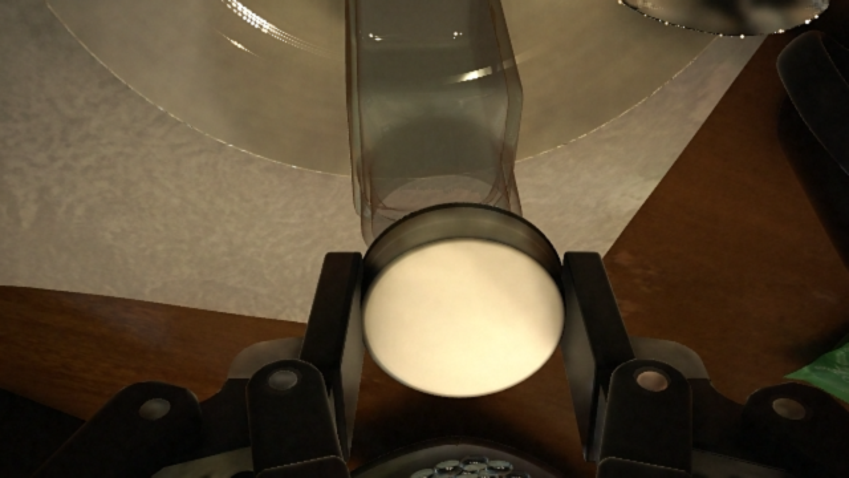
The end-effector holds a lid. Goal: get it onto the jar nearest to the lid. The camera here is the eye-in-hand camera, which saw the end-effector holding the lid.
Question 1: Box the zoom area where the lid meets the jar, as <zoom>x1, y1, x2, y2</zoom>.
<zoom>260, 70, 620, 430</zoom>
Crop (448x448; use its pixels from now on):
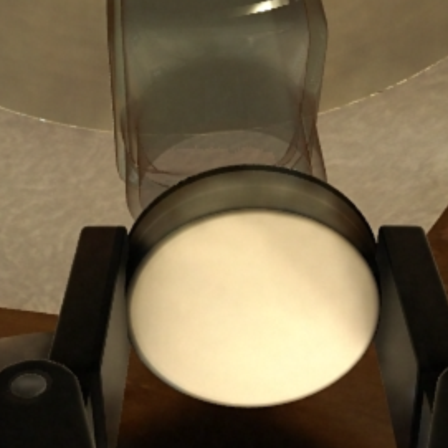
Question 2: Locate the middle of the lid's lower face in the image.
(249, 272)
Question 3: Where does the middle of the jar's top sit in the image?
(226, 193)
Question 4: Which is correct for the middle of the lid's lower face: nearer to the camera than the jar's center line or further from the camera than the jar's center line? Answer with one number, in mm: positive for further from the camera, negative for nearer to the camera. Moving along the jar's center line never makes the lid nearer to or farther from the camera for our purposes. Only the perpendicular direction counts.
-2
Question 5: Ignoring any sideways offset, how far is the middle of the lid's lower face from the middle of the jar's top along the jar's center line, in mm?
21 mm
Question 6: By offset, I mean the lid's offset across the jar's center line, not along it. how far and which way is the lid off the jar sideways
2 mm right
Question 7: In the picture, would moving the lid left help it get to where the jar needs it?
Yes
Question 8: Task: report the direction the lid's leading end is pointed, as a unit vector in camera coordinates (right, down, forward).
[0.00, -0.55, 0.84]
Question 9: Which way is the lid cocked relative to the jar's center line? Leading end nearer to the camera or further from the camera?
Further
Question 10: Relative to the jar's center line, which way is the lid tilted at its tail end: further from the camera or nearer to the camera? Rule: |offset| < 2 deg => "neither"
Nearer
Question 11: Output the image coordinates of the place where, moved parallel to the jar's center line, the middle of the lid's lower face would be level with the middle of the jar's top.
(238, 184)
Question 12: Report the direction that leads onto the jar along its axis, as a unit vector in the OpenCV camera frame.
[-0.07, -0.75, 0.66]
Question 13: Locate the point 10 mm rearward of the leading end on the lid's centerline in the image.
(251, 310)
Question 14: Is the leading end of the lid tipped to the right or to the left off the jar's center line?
Right
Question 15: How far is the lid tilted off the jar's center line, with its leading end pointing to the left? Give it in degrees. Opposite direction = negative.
-2
